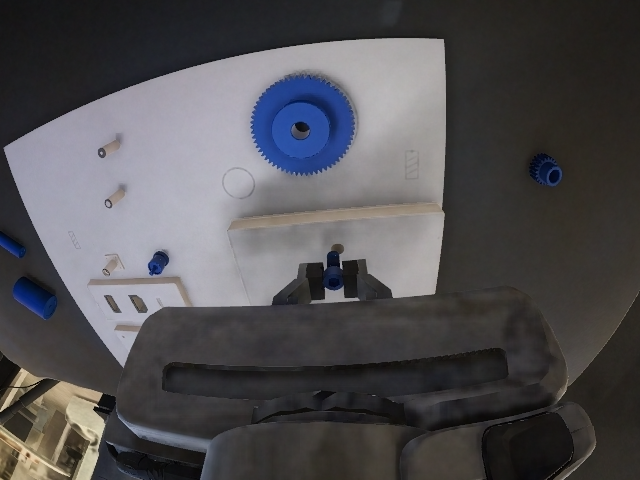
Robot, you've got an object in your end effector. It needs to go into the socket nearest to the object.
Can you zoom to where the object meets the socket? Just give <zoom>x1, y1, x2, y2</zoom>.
<zoom>280, 210, 380, 310</zoom>
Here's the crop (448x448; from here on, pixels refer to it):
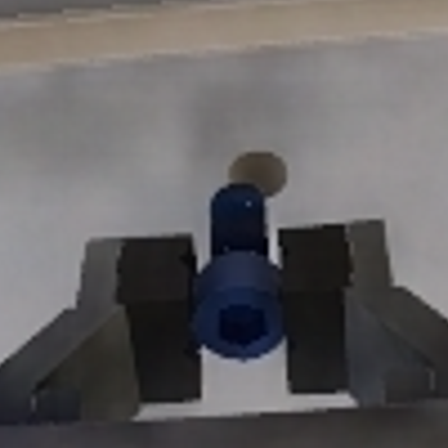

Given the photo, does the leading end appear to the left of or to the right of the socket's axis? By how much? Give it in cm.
left, 0.3 cm

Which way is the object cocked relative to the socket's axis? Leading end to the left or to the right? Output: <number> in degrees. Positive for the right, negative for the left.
+0.8

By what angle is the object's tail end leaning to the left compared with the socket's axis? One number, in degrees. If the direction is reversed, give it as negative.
+0.8
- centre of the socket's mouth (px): (258, 175)
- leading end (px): (238, 202)
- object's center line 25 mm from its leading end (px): (236, 310)
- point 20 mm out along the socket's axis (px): (260, 253)
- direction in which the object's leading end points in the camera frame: [0.04, -0.54, 0.84]
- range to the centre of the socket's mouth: 21.7 cm
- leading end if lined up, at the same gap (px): (259, 211)
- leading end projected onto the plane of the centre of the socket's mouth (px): (237, 166)
